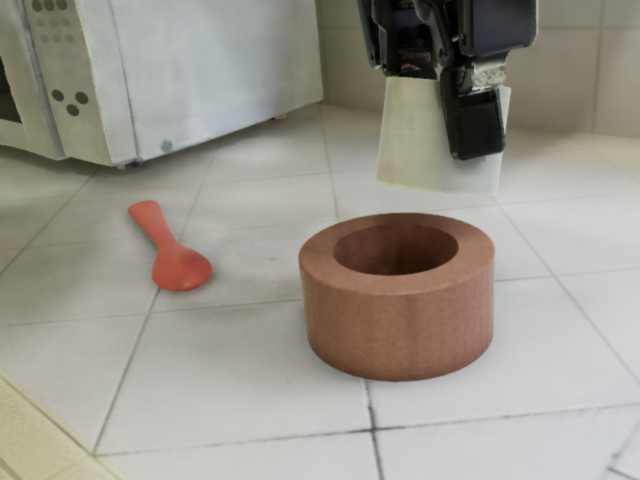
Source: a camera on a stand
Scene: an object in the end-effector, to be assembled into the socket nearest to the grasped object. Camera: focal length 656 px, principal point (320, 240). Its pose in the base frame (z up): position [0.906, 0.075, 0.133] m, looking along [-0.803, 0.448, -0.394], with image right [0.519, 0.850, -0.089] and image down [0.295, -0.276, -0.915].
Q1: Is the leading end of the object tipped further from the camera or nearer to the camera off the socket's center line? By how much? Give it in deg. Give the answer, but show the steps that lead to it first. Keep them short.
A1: If it were straight, the object would be seen about 71° from end-on
It's seen about 86° from end-on
Its tail end leans 86 - 71 = 15° further from the camera, so its leading end points nearer to the camera
Answer: nearer, 15 degrees

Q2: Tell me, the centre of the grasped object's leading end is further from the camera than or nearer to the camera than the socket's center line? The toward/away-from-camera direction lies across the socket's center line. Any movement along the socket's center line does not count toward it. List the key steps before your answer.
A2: Leading end at (435, 187), socket at (394, 247)
Gap along the axis ≈ 21.3 mm
Pushed straight in, it lands at (435, 228)
Its miss has a component of 17.4 px further from the camera
Scale that way ≈ 0.85 px/mm
Offset = 17.4 / 0.85 = 20.5 mm
Answer: further

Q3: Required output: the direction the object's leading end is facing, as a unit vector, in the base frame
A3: [0.10, -0.27, -0.96]

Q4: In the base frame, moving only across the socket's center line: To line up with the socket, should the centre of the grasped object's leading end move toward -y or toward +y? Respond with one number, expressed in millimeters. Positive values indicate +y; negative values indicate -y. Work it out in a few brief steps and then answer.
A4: Move to the right ≈ -19.6 mm, along [0.62, 0.79, 0.00]
Move further from the camera ≈ -20.6 mm, along [-0.79, 0.62, 0.00]
y: -19.6 × 0.79 + -20.6 × 0.62 = -28.3 mm
Answer: -28.3

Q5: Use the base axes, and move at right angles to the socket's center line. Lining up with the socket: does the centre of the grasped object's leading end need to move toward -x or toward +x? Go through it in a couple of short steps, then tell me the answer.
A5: Move to the right ≈ -19.6 mm, along [0.62, 0.79, 0.00]
Move further from the camera ≈ -20.6 mm, along [-0.79, 0.62, 0.00]
x: -19.6 × 0.62 + -20.6 × -0.79 = 4.1 mm
Answer: +x

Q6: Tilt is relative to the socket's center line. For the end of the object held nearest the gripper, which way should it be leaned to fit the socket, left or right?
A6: left

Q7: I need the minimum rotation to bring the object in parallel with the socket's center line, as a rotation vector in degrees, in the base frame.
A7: [16, 6, 0]

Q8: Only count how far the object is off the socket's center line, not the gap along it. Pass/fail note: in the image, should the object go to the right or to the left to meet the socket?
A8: To the left

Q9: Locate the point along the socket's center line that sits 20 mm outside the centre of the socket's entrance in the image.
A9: (392, 206)

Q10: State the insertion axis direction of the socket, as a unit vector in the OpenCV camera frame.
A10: [0.09, 0.91, 0.39]

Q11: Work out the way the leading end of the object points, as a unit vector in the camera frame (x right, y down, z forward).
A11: [-0.10, 0.98, 0.17]

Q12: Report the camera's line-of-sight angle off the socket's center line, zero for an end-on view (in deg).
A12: 66 degrees

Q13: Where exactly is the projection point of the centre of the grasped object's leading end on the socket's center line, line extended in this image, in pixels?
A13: (392, 204)
